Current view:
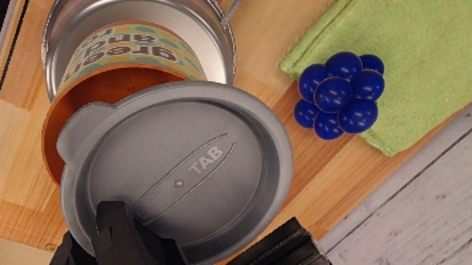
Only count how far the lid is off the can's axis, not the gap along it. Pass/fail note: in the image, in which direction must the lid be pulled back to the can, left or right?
Left
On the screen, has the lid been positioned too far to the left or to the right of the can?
It has been positioned too far to the right.
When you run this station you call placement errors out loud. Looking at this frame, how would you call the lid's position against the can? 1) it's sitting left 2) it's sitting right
2
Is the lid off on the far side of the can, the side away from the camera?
No
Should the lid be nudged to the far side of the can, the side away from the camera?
Yes
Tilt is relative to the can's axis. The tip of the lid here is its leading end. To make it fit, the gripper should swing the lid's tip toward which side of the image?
Right
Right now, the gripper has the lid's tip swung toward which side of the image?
Left
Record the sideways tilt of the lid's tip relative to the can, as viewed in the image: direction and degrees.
Left, 7°
